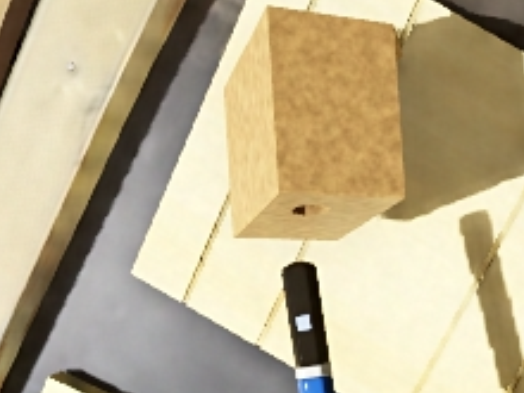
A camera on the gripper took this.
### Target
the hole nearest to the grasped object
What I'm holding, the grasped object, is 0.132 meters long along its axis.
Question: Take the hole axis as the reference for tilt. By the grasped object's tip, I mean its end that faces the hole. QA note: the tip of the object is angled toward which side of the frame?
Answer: Left
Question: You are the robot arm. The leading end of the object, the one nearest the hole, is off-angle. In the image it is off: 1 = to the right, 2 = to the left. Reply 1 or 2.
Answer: 2
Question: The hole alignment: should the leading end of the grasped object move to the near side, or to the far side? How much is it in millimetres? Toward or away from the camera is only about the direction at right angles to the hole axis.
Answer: 1 mm to the far side
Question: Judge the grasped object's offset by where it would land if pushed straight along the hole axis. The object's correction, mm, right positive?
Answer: 4 mm
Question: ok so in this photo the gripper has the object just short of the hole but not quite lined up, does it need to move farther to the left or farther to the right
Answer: farther to the right
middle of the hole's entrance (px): [310, 210]
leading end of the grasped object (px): [297, 261]
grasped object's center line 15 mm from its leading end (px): [307, 329]
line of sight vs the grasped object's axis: 84 degrees
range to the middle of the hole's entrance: 16.8 cm
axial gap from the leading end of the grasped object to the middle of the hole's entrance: 12 mm
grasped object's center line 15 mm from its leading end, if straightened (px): [301, 329]
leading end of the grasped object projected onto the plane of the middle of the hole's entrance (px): [294, 209]
